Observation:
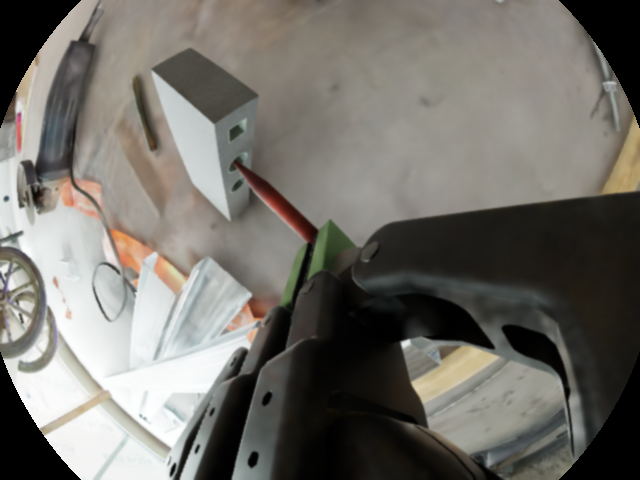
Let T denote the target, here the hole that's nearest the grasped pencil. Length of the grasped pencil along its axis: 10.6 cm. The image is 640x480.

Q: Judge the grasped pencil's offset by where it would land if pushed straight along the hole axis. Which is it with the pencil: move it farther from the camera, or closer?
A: Move it farther from the camera, 5 mm.
